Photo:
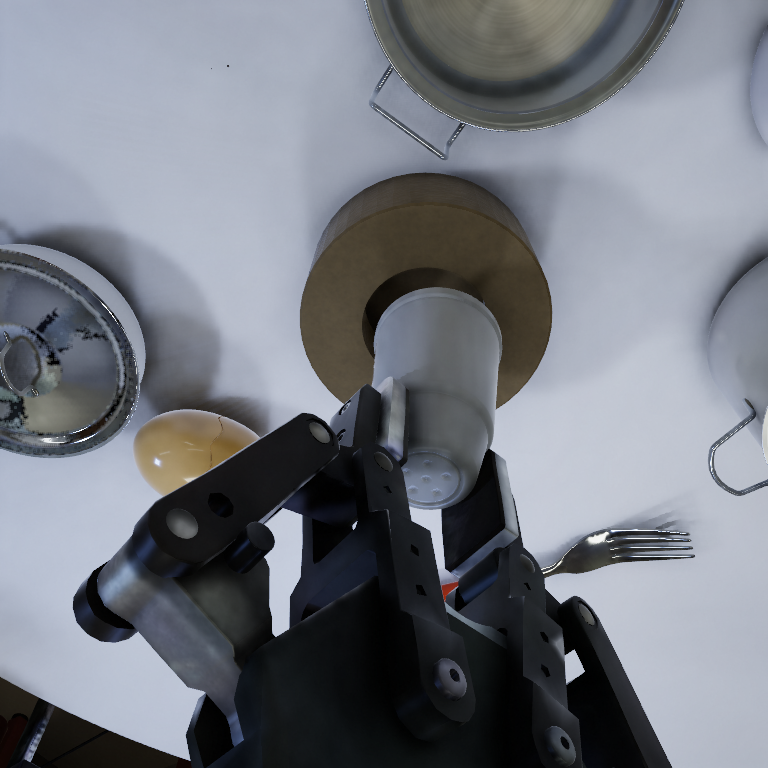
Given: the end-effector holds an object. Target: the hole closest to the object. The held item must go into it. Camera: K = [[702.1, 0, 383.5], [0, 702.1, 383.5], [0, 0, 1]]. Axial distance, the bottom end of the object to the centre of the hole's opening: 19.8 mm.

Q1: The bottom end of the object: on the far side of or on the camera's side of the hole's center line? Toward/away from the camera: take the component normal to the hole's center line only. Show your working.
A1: Leading end at [437, 341], hole at [425, 327]
Gap along the axis ≈ 19.8 mm
Pushed straight in, it lands at [435, 317]
Its miss has a component of 8.8 px towards the camera
Scale that way ≈ 2.36 px/mm
Offset = 8.8 / 2.36 = 3.7 mm
Final answer: Camera's side

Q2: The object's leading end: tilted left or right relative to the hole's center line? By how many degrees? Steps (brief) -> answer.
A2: Leading end at [437, 341]
50 mm back along its center line: [429, 431]
If it were straight, that would be at [445, 419]
The difference has a component of 16.6 px left
At about 3.37 px/mm, that's 16.6 / 3.37 = 4.9 mm
Its tail end leans asin(4.9 / 50) = 6° that way, so its leading end points right
Final answer: 6 degrees right

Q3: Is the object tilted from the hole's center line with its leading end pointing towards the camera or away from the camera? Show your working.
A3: If it were straight, the object would be seen about 28° from end-on
It's seen about 33° from end-on
Its tail end leans 33 - 28 = 5° away from the camera, so its leading end points towards the camera
Final answer: Towards

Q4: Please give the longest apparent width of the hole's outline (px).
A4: 127

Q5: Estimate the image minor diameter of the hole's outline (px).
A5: 113

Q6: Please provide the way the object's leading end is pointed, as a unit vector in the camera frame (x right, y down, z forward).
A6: [0.11, -0.59, 0.80]

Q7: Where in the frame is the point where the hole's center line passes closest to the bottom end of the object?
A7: [426, 351]
